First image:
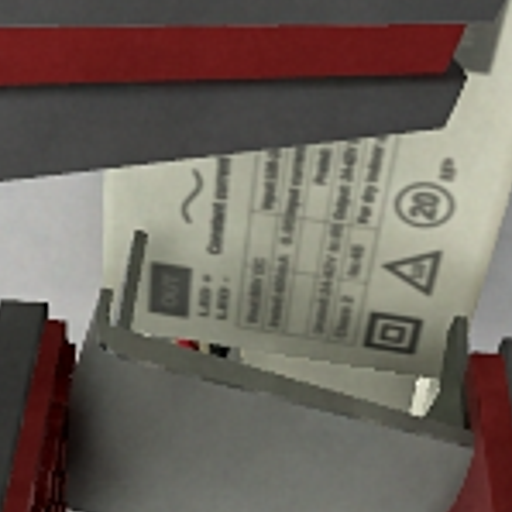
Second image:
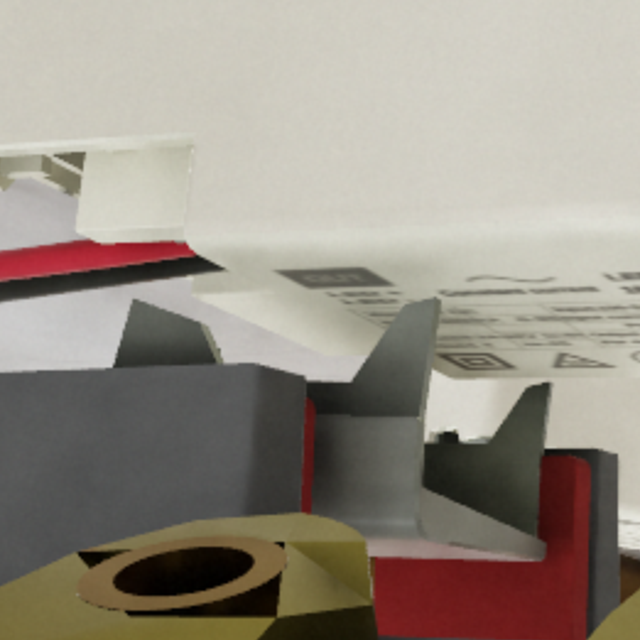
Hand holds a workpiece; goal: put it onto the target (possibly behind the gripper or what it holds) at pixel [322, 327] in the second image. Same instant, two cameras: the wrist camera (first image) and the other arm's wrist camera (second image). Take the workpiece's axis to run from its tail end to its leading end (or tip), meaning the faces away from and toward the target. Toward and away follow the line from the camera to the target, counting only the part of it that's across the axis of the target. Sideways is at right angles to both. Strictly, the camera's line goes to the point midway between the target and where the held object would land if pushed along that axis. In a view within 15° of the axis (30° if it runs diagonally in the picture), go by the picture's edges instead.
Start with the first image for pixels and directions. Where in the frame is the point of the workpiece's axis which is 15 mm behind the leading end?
[265, 455]
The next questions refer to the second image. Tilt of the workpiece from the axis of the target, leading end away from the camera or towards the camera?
Towards
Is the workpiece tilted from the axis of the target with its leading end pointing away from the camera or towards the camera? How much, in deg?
Towards, 3°
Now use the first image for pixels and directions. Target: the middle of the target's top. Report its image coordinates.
[326, 389]
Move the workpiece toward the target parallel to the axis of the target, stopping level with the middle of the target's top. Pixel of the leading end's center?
[274, 319]
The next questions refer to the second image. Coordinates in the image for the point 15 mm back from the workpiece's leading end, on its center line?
[363, 522]
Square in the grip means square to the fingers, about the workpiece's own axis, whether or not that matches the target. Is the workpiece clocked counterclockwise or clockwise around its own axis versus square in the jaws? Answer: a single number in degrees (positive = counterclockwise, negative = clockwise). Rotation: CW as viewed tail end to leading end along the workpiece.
-13
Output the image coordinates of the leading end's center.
[374, 343]
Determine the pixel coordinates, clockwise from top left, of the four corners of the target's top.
[184, 295], [318, 291], [443, 355], [325, 357]
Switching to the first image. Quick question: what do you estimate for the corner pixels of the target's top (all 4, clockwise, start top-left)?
[243, 337], [424, 365], [404, 438], [234, 411]
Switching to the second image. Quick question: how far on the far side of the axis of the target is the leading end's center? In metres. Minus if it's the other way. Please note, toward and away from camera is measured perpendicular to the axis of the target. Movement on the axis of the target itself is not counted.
-0.011
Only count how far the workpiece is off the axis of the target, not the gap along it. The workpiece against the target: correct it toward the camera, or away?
away
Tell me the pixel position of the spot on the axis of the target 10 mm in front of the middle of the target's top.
[310, 435]
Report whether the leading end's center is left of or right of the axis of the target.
Right
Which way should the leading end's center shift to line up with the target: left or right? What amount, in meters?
Left, 0.004 m
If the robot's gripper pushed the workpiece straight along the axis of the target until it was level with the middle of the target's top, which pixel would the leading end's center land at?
[378, 301]
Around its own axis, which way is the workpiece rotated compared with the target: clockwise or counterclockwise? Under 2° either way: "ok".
Clockwise
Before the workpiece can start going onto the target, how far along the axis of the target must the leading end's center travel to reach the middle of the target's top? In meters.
0.004 m
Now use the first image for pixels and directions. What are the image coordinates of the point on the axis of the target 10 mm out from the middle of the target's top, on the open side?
[319, 458]
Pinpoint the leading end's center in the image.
[271, 343]
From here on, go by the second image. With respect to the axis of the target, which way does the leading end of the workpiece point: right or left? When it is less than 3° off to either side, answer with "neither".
neither
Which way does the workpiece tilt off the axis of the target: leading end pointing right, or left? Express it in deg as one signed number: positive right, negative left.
-2
